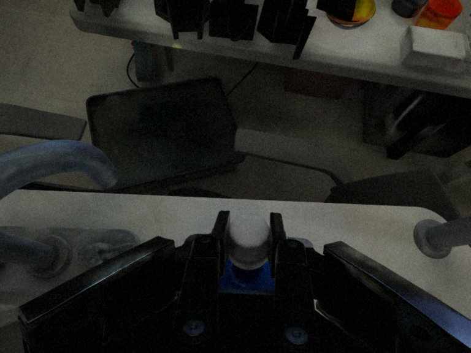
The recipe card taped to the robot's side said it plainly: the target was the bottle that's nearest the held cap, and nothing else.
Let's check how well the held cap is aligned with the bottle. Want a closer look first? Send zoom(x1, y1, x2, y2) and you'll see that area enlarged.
zoom(170, 220, 280, 330)
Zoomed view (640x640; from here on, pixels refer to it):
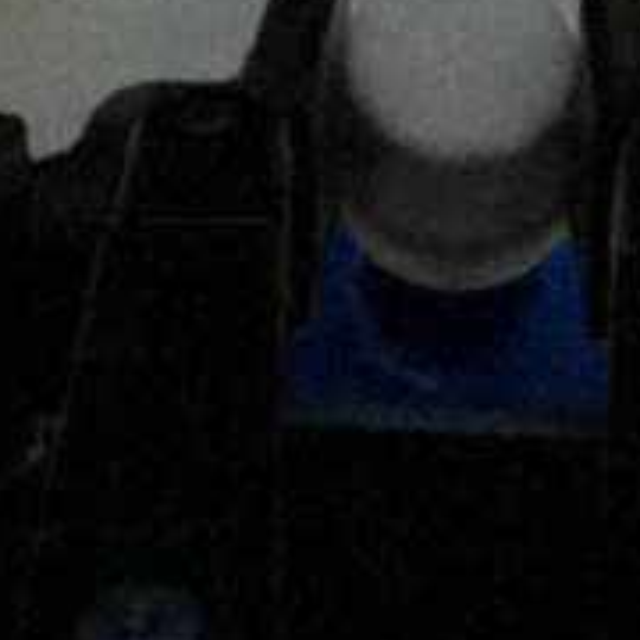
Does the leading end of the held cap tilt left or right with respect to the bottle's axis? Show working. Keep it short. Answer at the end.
Leading end at (456, 170)
20 mm back along its center line: (459, 70)
If it were straight, that would be at (486, 143)
The difference has a component of 23.5 px left
At about 10.81 px/mm, that's 23.5 / 10.81 = 2.2 mm
Its tail end leans asin(2.2 / 20) = 6° that way, so its leading end points right
Answer: Right
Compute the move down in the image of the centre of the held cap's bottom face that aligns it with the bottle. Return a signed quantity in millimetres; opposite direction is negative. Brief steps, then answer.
Leading end at (456, 170), bottle at (450, 284)
Gap along the axis ≈ 12.1 mm
Pushed straight on, it lands at (440, 184)
Its miss has a component of 99.1 px up in the image
Scale that way ≈ 9.73 px/mm
Offset = 99.1 / 9.73 = 10.2 mm
Answer: 10.2
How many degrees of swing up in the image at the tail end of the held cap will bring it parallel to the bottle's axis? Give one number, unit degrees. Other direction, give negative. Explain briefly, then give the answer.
Leading end at (456, 170)
20 mm back along its center line: (459, 70)
If it were straight, that would be at (486, 143)
The difference has a component of 74.9 px up in the image
At about 11.07 px/mm, that's 74.9 / 11.07 = 6.8 mm
Its tail end leans asin(6.8 / 20) = 20° that way, so its leading end points down in the image
Answer: -20
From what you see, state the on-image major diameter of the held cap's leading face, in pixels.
251
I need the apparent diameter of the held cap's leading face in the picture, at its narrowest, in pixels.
230
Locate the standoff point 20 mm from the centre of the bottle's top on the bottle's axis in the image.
(479, 270)
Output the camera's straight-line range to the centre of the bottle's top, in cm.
19.3 cm
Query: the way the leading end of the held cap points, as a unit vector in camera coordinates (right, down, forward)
[0.01, 0.65, 0.76]
